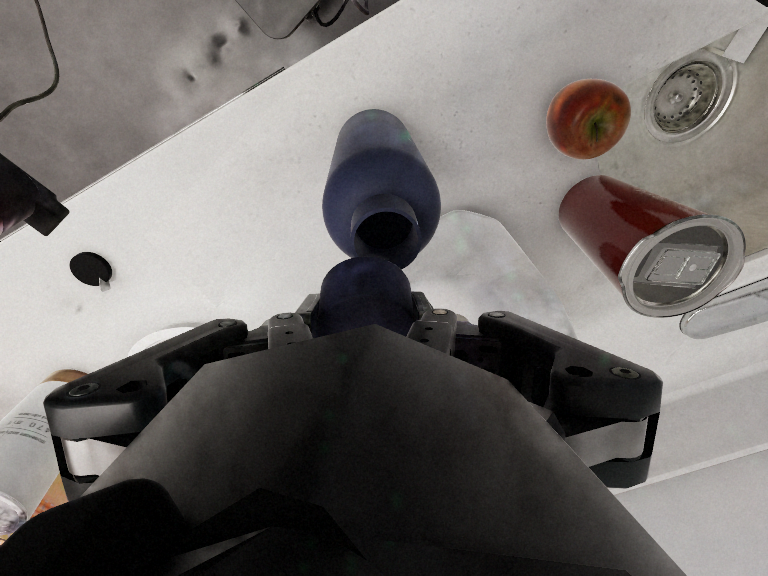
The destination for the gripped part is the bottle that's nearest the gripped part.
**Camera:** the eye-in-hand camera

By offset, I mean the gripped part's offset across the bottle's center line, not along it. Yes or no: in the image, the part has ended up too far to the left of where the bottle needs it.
Yes

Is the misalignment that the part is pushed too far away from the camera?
Yes

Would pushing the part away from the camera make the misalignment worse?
Yes

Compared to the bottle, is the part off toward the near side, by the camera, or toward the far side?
Toward the far side, 13.7 mm.

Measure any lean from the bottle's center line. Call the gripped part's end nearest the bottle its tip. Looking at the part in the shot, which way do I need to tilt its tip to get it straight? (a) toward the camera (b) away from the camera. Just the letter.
b
